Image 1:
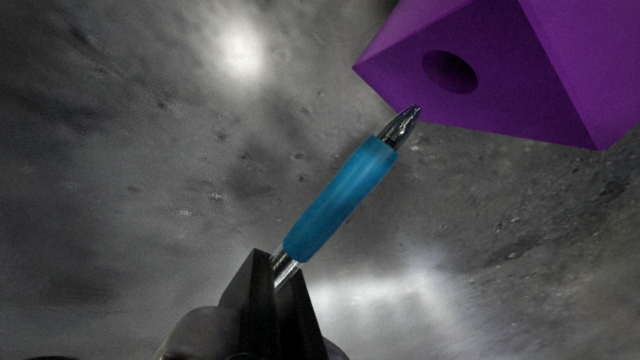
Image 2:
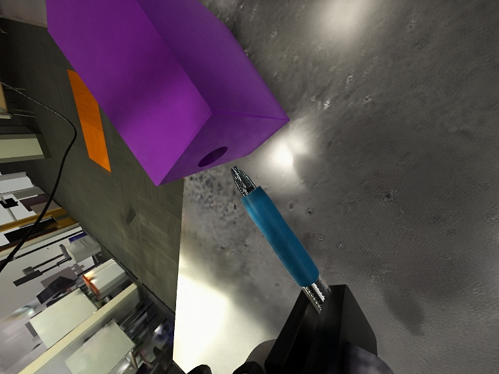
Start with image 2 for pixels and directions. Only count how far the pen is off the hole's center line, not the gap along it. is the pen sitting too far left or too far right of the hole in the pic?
too far right
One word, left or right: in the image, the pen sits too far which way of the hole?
right
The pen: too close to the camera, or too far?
Too far
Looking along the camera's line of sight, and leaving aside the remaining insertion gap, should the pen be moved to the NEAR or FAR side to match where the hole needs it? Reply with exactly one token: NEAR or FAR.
NEAR
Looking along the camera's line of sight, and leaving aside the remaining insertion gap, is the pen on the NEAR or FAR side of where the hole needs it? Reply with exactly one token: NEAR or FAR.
FAR
